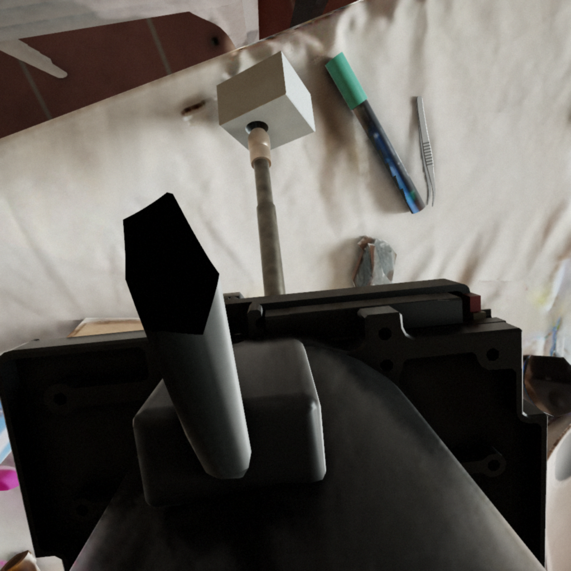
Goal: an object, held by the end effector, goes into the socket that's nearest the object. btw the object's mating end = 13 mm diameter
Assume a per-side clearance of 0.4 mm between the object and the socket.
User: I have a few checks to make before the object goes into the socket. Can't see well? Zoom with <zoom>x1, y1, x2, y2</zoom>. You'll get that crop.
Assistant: <zoom>210, 90, 310, 190</zoom>
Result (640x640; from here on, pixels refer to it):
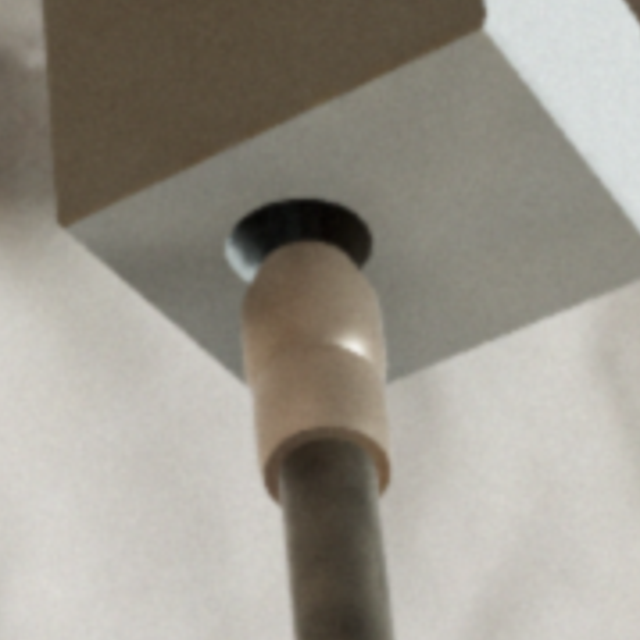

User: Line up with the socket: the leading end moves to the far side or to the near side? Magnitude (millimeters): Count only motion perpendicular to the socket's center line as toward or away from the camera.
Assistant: 0 mm

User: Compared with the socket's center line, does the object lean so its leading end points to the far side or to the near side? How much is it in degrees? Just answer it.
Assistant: far side, 13°

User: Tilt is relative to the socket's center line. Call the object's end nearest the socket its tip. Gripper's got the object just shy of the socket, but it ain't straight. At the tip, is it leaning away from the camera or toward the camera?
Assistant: Away
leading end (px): (305, 276)
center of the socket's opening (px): (299, 247)
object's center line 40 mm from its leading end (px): (340, 595)
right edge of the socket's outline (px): (372, 241)
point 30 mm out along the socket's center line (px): (326, 527)
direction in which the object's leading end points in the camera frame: [-0.11, -0.89, 0.45]
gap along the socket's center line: 3 mm
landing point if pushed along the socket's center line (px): (303, 249)
